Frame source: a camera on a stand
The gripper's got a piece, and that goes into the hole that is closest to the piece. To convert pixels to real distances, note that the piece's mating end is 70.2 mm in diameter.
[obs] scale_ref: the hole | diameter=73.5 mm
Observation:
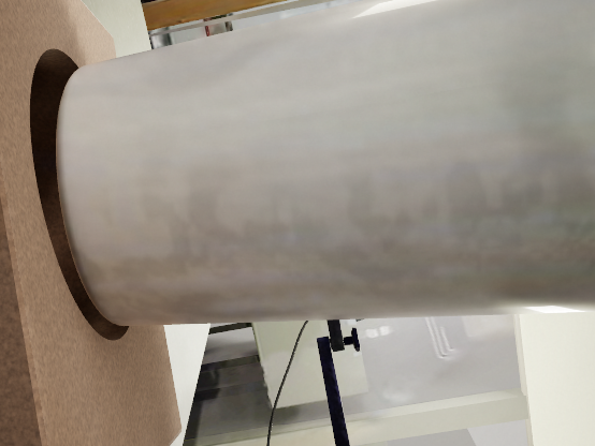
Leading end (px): (103, 198)
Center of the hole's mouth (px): (92, 196)
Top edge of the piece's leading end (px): (83, 68)
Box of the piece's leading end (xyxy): [51, 68, 140, 325]
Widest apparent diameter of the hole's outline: 297 px
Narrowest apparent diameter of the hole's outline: 86 px
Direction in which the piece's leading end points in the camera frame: [-0.99, 0.12, 0.11]
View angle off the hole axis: 73.8°
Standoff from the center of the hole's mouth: 2.5 mm
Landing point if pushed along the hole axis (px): (94, 199)
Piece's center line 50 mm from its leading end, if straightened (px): (297, 160)
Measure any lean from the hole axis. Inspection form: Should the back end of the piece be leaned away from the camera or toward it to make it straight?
The back end should be leaned 2.1° away from the camera.
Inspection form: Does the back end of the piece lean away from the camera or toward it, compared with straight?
The back end leans 2.1° toward the camera.
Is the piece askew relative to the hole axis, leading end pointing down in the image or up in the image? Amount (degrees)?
Up, 3.7°
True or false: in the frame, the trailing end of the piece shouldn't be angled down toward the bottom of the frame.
True
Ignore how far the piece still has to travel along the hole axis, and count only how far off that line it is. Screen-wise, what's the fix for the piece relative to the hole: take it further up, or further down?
Take it further up on the screen.
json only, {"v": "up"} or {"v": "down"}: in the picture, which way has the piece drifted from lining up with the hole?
{"v": "down"}
